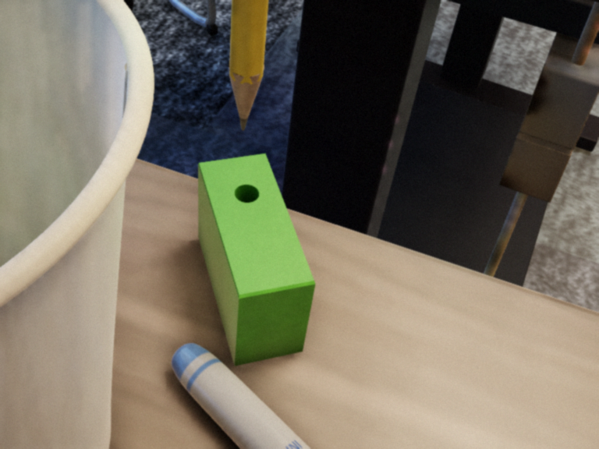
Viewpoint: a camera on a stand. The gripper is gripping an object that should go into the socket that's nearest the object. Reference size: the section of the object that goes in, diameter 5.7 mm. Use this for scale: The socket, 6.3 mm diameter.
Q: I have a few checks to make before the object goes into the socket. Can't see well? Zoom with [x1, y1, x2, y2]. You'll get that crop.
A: [50, 0, 360, 310]
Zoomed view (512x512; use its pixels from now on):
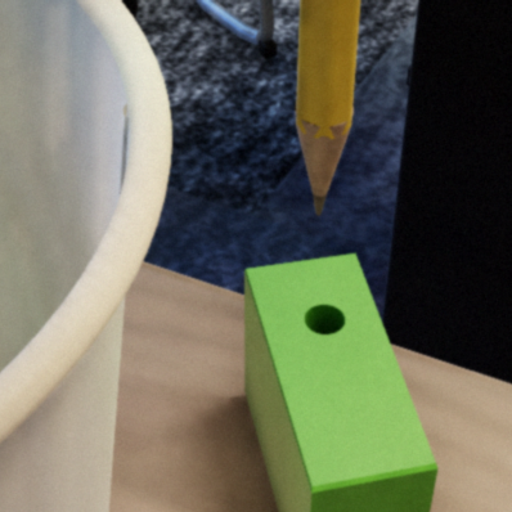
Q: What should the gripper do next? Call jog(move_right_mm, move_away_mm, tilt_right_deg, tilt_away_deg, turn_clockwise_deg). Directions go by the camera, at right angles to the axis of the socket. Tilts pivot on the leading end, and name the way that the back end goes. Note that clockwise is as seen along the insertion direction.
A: jog(1.8, 5.1, 0, -1, 0)
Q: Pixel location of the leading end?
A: (318, 214)
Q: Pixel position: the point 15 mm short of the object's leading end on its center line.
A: (323, 124)
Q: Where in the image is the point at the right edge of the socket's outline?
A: (345, 320)
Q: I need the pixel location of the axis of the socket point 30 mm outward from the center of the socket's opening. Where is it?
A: (334, 169)
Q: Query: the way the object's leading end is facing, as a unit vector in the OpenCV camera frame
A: [-0.10, 0.66, 0.74]
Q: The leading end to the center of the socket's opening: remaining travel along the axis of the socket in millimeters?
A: 26.3 mm
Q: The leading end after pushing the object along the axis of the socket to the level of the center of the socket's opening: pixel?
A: (311, 343)
